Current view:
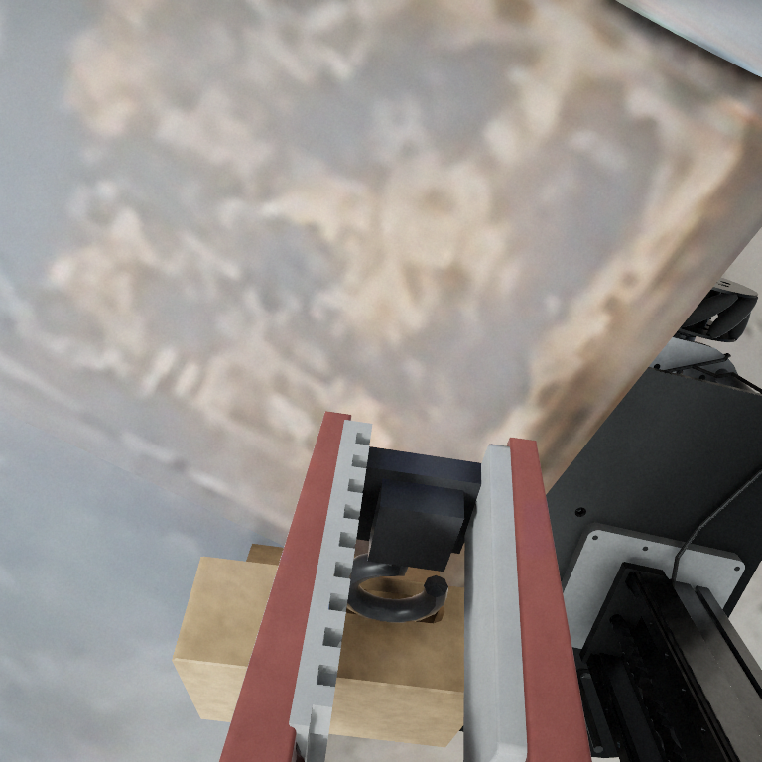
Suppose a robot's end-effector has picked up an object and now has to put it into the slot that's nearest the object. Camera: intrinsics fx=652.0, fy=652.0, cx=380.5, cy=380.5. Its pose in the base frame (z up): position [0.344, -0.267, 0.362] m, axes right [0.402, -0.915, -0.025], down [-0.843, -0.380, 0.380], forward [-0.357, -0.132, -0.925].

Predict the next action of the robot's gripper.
Tilt the object's rear end 8.1° to the near side, pivoting on its leading end. Move the object 1 mm right and 3 mm to the far side. Then guide it straight in.

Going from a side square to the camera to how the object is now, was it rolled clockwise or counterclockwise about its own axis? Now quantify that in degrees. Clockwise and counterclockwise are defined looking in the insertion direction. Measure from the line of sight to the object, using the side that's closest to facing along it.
Counterclockwise, 11.2°

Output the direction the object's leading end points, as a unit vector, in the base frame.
[-0.91, -0.24, -0.34]

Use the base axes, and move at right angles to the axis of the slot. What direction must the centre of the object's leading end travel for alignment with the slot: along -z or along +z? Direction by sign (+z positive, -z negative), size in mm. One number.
-3

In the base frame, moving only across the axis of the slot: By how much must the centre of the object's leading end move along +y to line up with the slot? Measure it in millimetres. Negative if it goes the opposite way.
-1

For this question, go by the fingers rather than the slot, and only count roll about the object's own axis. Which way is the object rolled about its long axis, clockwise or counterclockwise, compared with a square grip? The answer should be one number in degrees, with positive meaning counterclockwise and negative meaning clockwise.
1.2

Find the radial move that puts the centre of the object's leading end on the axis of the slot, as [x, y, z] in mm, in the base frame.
[1.8, -1.1, -2.7]
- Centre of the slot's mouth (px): [391, 605]
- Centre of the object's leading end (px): [383, 616]
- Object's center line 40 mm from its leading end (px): [421, 484]
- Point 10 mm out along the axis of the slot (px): [397, 585]
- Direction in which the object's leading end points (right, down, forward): [-0.14, 0.73, 0.67]
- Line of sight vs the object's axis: 28.8°
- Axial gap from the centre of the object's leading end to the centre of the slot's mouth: 2 mm
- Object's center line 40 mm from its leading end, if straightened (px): [409, 514]
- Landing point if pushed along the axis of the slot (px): [382, 620]
